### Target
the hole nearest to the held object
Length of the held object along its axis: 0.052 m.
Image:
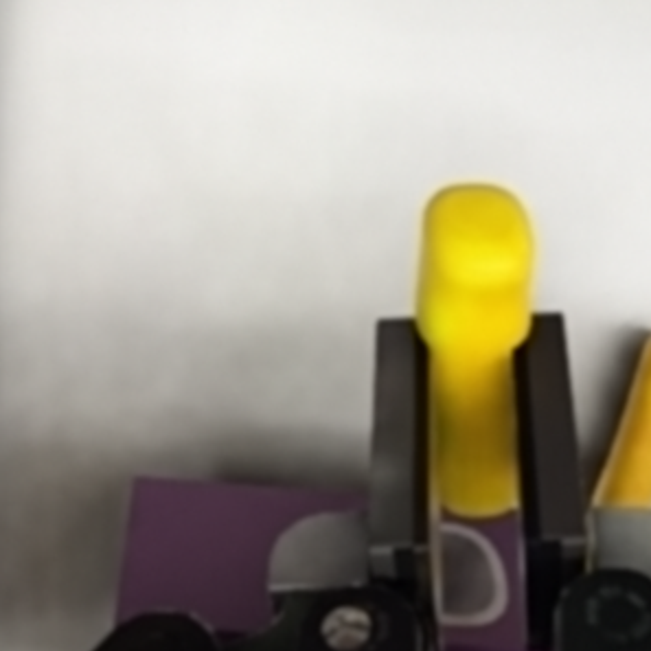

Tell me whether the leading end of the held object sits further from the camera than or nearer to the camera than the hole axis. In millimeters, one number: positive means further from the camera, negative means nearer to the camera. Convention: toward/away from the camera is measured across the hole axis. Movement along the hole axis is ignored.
3.6
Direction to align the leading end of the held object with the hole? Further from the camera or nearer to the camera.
nearer
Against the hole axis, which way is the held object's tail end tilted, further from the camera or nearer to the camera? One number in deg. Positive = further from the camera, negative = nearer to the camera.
-17.7
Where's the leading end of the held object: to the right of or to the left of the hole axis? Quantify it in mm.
1.6 mm right
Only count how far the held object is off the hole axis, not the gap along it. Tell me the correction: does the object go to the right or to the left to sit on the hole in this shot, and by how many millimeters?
To the left, 1.6 millimeters
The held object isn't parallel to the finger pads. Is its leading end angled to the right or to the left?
left
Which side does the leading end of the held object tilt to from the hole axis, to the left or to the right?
right
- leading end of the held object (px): (475, 482)
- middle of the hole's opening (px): (439, 569)
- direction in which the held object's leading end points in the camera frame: [0.01, 0.62, 0.79]
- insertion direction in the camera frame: [-0.20, 0.79, 0.58]
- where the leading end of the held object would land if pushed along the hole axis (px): (454, 556)
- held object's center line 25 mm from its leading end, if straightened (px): (517, 340)
